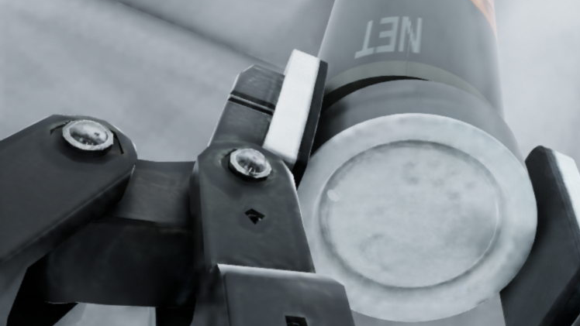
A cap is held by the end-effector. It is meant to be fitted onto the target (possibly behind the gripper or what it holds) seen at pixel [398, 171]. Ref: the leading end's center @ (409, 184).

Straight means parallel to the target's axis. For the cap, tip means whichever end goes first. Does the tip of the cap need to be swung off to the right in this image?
Yes.

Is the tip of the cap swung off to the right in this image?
No.

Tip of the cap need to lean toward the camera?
Yes

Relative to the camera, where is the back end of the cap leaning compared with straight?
Toward the camera

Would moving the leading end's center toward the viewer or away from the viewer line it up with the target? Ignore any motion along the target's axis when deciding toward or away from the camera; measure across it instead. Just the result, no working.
Away

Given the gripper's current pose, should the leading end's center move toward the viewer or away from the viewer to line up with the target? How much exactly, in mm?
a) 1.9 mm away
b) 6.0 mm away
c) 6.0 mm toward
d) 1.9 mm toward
a

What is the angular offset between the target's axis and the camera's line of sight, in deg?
36.7 deg

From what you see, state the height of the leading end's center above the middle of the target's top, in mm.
5.8 mm

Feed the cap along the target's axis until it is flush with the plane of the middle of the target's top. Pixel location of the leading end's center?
(411, 164)

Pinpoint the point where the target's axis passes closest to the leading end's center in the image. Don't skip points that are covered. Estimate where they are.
(396, 191)
